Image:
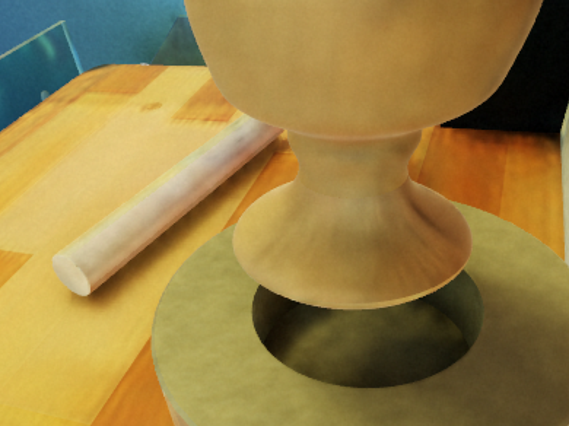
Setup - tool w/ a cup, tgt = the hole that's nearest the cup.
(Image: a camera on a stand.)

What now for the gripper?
Tilt the cup's rear end 3° closer to the camera, pivoting on its bottom. Move the cup 3 mm right and 4 mm closer to the camera. Then push it straight in.
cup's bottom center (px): [349, 243]
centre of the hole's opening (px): [364, 301]
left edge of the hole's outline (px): [252, 301]
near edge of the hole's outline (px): [364, 388]
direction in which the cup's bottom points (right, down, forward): [0.05, 0.74, 0.67]
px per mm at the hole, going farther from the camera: 3.4
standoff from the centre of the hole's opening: 11 mm
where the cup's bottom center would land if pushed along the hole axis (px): [349, 288]
